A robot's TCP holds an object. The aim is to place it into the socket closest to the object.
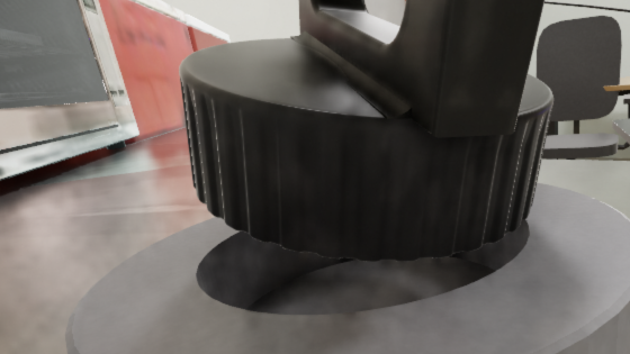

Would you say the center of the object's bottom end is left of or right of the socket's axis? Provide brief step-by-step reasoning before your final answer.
Leading end at (369, 174), socket at (365, 234)
Gap along the axis ≈ 13.0 mm
Pushed straight in, it lands at (376, 231)
Its miss has a component of 12.4 px right
Scale that way ≈ 4.48 px/mm
Offset = 12.4 / 4.48 = 2.8 mm
Final answer: right
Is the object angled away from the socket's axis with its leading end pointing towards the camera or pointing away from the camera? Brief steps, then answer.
If it were straight, the object would be seen about 79° from end-on
It's seen about 67° from end-on
Its rear end leans 79 - 67 = 12° towards the camera, so its leading end points away from the camera
Final answer: away
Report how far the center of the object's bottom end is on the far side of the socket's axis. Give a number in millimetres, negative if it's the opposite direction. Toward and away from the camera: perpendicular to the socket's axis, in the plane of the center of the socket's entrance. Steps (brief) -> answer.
Leading end at (369, 174), socket at (365, 234)
Gap along the axis ≈ 13.0 mm
Pushed straight in, it lands at (376, 231)
Its miss has a component of 2.1 px away from the camera
Scale that way ≈ 1.43 px/mm
Offset = 2.1 / 1.43 = 1.5 mm
Final answer: 1.5
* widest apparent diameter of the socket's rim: 335 px
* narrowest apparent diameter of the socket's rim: 113 px
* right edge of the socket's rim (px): (518, 212)
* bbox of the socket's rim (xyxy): [196, 192, 528, 314]
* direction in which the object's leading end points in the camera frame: [-0.09, 0.85, 0.52]
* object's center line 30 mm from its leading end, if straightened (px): (347, 21)
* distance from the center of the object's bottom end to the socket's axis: 3.1 mm
